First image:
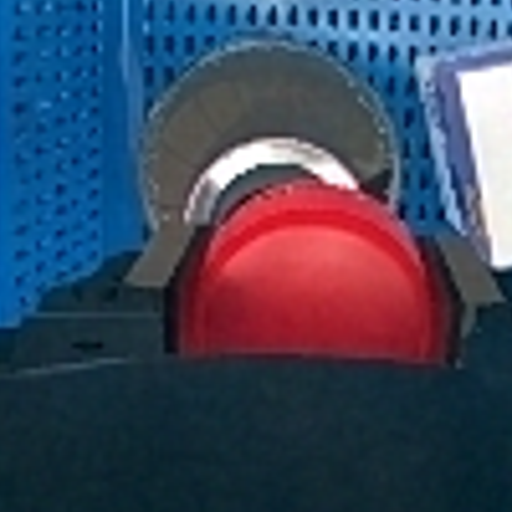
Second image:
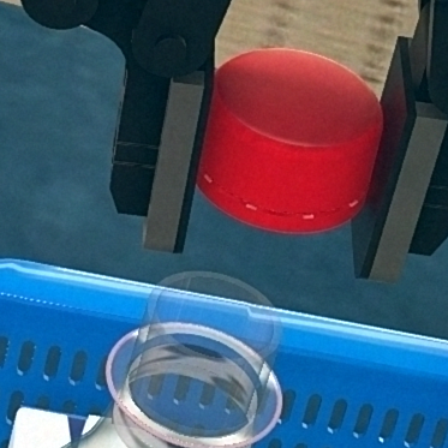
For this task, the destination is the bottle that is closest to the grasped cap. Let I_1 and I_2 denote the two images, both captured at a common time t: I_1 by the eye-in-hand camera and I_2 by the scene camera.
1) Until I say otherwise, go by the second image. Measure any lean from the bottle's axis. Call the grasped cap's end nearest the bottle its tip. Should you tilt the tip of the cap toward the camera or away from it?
toward
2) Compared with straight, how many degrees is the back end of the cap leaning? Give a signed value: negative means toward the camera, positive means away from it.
-2°
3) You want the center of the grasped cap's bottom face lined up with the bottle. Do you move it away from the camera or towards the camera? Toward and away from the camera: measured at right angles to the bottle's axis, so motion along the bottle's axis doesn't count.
towards
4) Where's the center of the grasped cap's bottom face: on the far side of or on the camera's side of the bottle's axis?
far side
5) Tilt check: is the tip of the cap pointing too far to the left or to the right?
right
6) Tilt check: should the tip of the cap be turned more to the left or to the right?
left
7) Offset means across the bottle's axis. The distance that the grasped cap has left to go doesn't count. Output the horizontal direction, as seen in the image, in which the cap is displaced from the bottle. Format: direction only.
right
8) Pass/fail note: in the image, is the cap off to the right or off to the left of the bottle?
Off to the right
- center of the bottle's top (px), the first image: (279, 251)
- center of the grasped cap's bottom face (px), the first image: (313, 291)
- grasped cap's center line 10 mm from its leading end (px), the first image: (313, 313)
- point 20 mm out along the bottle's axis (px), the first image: (283, 282)
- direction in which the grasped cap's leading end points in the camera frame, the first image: [0.07, -0.35, 0.94]
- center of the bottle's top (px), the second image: (215, 316)
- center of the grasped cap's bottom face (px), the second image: (278, 175)
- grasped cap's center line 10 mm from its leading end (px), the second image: (289, 128)
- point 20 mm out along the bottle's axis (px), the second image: (241, 231)
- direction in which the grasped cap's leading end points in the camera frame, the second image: [-0.14, 0.79, 0.60]
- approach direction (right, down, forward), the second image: [-0.19, 0.79, 0.58]
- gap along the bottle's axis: 31.9 mm
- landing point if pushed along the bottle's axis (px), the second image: (234, 313)
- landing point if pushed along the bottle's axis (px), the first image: (302, 241)
